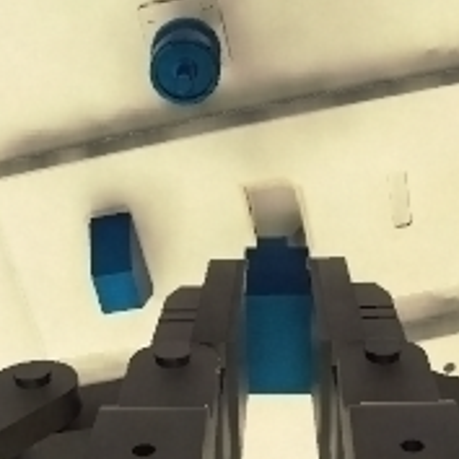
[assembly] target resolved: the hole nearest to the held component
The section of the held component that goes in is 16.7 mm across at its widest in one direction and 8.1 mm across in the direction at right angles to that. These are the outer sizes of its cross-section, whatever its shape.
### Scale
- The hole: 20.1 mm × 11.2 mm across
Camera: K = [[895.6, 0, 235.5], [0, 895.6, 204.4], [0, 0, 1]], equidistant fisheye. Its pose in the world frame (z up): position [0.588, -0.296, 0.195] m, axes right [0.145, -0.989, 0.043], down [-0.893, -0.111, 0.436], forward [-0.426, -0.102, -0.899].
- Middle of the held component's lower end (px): (277, 274)
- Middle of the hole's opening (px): (277, 222)
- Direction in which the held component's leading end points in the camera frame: [0.03, -0.42, 0.91]
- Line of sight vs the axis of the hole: 28°
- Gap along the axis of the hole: 2.72 cm
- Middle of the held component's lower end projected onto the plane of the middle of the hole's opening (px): (267, 212)
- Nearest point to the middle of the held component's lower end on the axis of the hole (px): (289, 284)
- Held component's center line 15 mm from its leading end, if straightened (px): (284, 315)

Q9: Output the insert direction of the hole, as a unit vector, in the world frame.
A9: [0.00, 0.00, -1.00]

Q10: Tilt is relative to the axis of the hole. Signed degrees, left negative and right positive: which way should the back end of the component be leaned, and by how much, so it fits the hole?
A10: +4°

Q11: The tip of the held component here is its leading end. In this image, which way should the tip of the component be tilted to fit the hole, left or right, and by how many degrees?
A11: Left, 4 degrees

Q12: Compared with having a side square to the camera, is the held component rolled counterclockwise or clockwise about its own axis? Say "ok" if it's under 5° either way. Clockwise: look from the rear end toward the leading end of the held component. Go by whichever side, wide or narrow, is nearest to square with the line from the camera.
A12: ok

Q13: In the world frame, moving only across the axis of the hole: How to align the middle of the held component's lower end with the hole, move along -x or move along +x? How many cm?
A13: 0.21 cm -x

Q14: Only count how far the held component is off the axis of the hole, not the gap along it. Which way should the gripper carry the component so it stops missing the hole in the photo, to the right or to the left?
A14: It should carry it to the right.

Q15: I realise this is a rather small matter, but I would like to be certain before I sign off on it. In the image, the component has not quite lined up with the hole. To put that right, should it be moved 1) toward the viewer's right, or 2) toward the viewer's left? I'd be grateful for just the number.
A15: 1

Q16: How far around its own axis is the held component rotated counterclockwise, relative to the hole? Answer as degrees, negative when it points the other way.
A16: -10

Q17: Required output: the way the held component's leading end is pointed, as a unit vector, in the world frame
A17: [-0.01, -0.07, -1.00]

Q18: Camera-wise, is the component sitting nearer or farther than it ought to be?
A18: nearer

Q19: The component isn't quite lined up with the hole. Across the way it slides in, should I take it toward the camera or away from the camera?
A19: away
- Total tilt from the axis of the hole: 4°
